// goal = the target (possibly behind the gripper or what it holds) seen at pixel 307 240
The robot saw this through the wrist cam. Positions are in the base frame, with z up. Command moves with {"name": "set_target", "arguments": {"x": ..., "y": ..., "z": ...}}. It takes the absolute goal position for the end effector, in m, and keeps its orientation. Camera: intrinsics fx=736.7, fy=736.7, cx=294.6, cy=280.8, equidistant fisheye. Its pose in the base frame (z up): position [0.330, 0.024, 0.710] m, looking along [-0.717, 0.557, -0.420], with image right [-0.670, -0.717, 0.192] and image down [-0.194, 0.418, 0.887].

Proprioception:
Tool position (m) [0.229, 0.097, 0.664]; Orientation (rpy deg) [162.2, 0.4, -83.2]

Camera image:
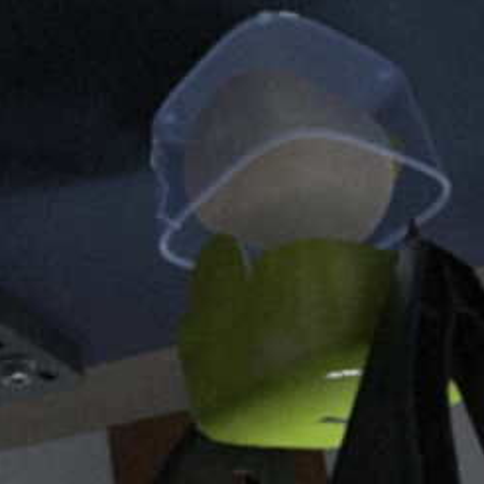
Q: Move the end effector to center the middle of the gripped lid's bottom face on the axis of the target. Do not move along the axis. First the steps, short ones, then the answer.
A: Now at [0.229, 0.097, 0.664]
Move by [0.003, -0.002, 0.000]
x: 0.229 + 0.003 = 0.232
y: 0.097 - 0.002 = 0.095
z: 0.664 + 0.000 = 0.664
Answer: {"name": "set_target", "arguments": {"x": 0.232, "y": 0.095, "z": 0.664}}
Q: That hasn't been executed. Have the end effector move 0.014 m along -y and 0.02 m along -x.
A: {"name": "set_target", "arguments": {"x": 0.209, "y": 0.083, "z": 0.664}}
